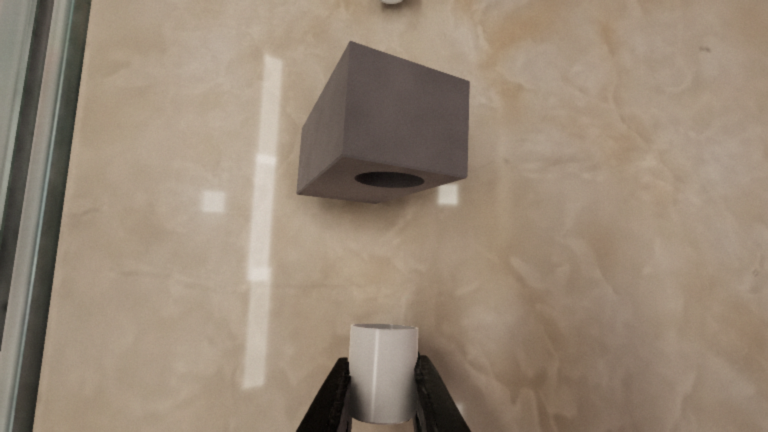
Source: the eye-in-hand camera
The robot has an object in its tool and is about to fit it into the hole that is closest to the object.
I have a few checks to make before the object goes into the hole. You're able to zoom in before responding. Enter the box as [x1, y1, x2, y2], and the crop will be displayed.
[220, 102, 550, 432]
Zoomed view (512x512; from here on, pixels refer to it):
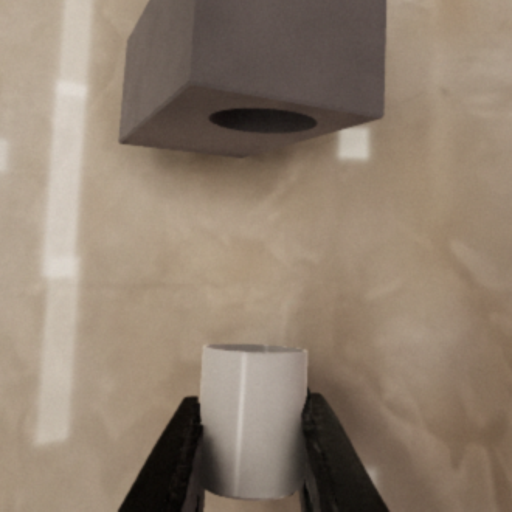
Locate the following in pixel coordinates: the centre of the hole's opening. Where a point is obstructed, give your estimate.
(262,121)
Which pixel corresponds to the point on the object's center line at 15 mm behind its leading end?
(251,437)
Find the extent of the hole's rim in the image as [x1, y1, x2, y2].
[208, 108, 317, 133]
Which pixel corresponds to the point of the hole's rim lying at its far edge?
(262,132)
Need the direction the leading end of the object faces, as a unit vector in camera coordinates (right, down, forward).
[0.04, -0.96, 0.26]
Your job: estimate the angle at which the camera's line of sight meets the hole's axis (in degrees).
77.2°
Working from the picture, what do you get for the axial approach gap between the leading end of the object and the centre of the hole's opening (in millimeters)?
43 mm
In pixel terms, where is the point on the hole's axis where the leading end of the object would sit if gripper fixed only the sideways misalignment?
(251,349)
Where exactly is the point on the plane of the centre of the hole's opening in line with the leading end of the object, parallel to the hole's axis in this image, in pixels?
(266,123)
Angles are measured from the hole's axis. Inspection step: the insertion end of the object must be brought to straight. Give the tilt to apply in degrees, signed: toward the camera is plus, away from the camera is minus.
8.9°
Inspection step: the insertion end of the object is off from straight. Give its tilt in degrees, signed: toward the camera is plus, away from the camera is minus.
-8.9°
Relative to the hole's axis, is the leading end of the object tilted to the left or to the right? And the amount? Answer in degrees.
left, 0.6°
